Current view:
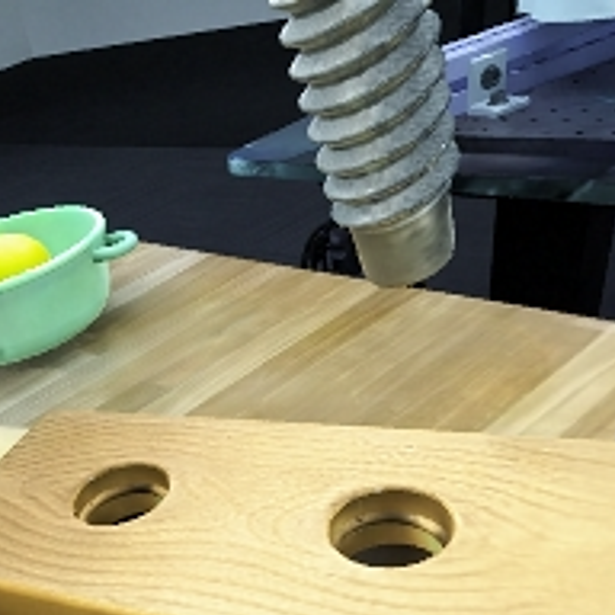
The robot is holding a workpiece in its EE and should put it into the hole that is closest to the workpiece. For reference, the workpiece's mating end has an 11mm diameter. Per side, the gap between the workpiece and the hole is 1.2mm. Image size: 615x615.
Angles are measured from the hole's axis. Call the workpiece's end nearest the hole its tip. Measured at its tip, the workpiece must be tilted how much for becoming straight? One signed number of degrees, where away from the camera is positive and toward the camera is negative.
-9.3°

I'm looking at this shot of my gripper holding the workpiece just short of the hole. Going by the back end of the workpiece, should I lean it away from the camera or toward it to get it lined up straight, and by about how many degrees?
Away from the camera, 9.3°

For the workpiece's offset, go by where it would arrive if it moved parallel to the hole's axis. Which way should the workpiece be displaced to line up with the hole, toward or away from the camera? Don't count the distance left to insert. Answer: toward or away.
toward

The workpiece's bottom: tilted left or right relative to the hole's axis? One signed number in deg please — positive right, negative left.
10.2
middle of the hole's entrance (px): (389, 525)
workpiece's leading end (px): (409, 263)
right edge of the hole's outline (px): (454, 522)
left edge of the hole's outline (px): (327, 527)
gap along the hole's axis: 25.3 mm
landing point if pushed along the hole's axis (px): (412, 476)
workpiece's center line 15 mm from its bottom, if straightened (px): (407, 80)
